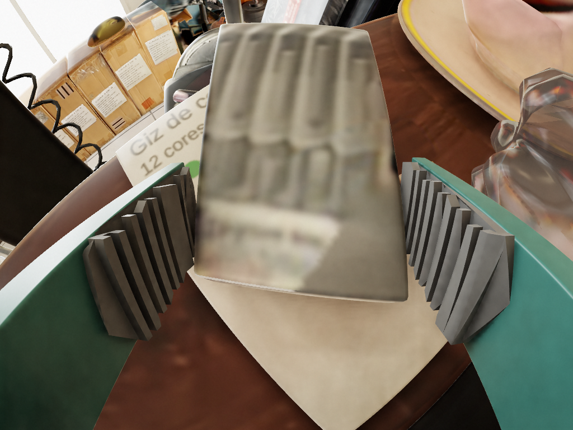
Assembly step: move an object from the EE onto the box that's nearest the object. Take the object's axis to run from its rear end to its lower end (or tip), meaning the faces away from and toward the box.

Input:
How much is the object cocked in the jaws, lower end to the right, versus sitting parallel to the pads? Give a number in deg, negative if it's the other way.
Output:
1
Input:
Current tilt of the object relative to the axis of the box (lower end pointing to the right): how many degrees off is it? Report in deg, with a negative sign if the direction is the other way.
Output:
2
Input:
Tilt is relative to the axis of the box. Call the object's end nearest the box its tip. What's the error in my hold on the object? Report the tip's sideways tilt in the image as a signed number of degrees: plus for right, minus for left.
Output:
2°
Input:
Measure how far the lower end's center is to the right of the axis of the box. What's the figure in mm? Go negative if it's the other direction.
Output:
15.1
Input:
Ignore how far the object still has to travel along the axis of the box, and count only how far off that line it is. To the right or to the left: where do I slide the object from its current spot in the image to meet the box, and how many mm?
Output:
To the left, 15.1 mm
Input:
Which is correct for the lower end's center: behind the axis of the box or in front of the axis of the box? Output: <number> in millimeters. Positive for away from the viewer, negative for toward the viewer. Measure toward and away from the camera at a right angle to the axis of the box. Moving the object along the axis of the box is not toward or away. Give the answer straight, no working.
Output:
10.0
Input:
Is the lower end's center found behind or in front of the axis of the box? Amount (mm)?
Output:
Behind, 10.0 mm
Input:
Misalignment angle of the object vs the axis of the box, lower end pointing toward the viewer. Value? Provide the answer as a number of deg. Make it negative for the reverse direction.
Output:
-11
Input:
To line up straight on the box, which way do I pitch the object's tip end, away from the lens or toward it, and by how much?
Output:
Toward the lens, 11°
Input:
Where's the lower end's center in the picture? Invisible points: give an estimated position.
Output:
[298, 153]
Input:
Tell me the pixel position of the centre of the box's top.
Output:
[267, 213]
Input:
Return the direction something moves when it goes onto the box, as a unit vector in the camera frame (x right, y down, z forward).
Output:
[0.06, 0.38, 0.92]
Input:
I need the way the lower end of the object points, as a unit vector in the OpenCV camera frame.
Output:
[0.07, 0.20, 0.98]
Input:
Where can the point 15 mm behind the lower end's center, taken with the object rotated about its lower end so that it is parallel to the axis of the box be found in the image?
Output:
[297, 124]
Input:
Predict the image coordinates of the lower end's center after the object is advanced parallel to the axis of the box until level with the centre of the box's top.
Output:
[300, 185]
